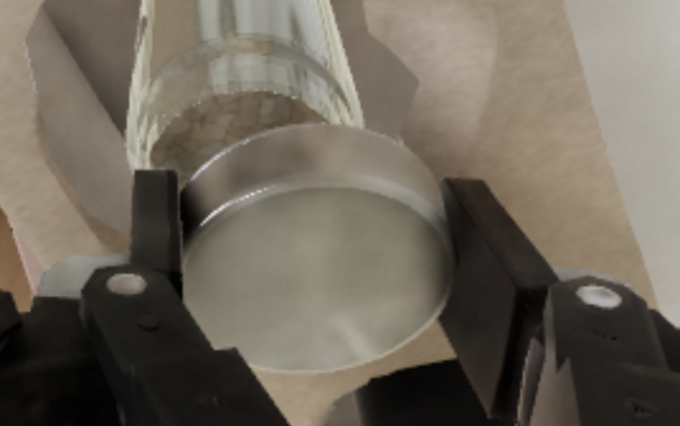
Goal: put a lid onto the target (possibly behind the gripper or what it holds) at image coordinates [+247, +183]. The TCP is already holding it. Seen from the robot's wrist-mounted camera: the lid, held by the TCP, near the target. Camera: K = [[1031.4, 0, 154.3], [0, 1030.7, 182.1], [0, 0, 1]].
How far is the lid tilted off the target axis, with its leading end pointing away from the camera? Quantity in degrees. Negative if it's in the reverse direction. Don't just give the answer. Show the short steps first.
Leading end at (304, 229)
10 mm back along its center line: (312, 272)
If it were straight, that would be at (310, 265)
The difference has a component of 8.3 px away from the camera
At about 5.12 px/mm, that's 8.3 / 5.12 = 1.6 mm
Its back end leans asin(1.6 / 10) = 9° that way, so its leading end points toward the camera
So: -9
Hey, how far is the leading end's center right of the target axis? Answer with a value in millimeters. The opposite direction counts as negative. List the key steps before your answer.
Leading end at (304, 229), target at (247, 183)
Gap along the axis ≈ 9.0 mm
Pushed straight on, it lands at (300, 199)
Its miss has a component of 50.0 px right
Scale that way ≈ 5.89 px/mm
Offset = 50.0 / 5.89 = 8.5 mm
So: 8.5
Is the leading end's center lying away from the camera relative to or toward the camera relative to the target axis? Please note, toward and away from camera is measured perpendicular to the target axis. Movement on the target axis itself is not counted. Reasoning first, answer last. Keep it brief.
Leading end at (304, 229), target at (247, 183)
Gap along the axis ≈ 9.0 mm
Pushed straight on, it lands at (300, 199)
Its miss has a component of 21.7 px away from the camera
Scale that way ≈ 4.92 px/mm
Offset = 21.7 / 4.92 = 4.4 mm
So: Away
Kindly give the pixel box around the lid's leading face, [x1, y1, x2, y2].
[169, 121, 443, 319]
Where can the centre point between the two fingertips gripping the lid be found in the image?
(301, 224)
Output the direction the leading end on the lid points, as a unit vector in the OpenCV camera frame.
[-0.01, -0.66, 0.76]
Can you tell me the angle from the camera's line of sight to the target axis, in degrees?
32 degrees
